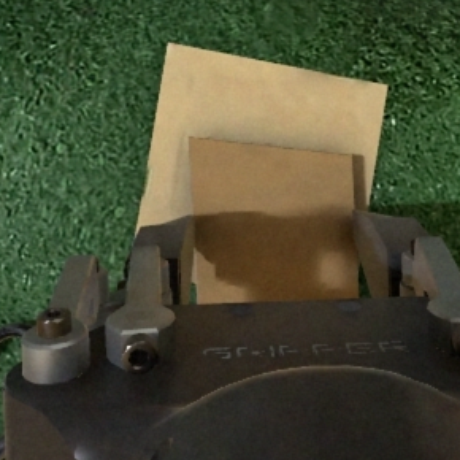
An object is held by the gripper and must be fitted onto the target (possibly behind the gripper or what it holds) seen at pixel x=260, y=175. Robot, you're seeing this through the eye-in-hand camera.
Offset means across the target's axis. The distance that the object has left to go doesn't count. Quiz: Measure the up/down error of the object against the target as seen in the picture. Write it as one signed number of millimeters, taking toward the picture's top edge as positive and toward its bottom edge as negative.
-16.1 mm
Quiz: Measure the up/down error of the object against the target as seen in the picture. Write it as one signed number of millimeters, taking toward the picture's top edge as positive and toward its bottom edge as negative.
-16.1 mm
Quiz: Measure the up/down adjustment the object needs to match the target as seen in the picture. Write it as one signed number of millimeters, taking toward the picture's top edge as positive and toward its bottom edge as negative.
+16.1 mm
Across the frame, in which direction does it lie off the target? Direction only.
right
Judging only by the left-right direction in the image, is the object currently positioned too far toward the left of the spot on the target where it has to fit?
No
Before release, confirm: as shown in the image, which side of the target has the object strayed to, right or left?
Right
